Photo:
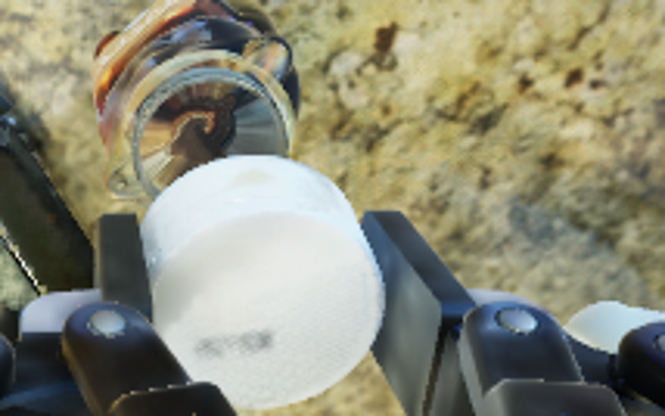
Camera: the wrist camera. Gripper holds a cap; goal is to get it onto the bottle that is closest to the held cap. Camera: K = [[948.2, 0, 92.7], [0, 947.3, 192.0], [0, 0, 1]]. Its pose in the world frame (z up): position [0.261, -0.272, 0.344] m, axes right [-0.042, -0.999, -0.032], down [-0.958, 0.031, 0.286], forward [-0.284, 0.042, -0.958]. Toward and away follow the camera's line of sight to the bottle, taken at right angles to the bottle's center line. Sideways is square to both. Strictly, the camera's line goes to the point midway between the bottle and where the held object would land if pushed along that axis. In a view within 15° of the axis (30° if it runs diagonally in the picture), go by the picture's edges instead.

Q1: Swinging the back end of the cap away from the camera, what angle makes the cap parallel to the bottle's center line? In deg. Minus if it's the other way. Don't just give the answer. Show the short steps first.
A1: Leading end at (245, 256)
10 mm back along its center line: (254, 286)
If it were straight, that would be at (252, 276)
The difference has a component of 10.4 px away from the camera
At about 5.43 px/mm, that's 10.4 / 5.43 = 1.9 mm
Its back end leans asin(1.9 / 10) = 11° that way, so its leading end points towards the camera
Answer: -11

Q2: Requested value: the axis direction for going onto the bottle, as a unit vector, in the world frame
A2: [0.00, 0.00, -1.00]

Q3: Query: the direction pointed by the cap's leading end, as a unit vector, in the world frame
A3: [0.19, 0.04, -0.98]

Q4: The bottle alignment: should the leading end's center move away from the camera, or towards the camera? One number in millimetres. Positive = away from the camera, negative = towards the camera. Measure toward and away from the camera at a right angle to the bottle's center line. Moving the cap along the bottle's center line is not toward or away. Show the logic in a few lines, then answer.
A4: Leading end at (245, 256), bottle at (211, 154)
Gap along the axis ≈ 38.2 mm
Pushed straight on, it lands at (224, 195)
Its miss has a component of 43.2 px away from the camera
Scale that way ≈ 4.4 px/mm
Offset = 43.2 / 4.4 = 9.8 mm
Answer: -9.8

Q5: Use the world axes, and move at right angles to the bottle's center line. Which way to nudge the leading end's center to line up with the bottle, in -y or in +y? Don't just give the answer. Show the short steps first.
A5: Move right ≈ 0.5 mm, along [0.31, -0.95, 0.00]
Move away from the camera ≈ -9.8 mm, along [-0.95, -0.31, 0.00]
y: 0.5 × -0.95 + -9.8 × -0.31 = 2.6 mm
Answer: +y

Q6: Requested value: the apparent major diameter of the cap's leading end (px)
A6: 228 px

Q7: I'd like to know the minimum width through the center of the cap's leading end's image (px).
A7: 191 px

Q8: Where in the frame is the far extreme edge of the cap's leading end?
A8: (276, 342)

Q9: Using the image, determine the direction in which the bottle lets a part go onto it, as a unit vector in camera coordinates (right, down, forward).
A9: [0.03, -0.29, 0.96]

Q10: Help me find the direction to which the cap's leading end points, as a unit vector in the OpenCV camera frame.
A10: [-0.02, -0.46, 0.89]
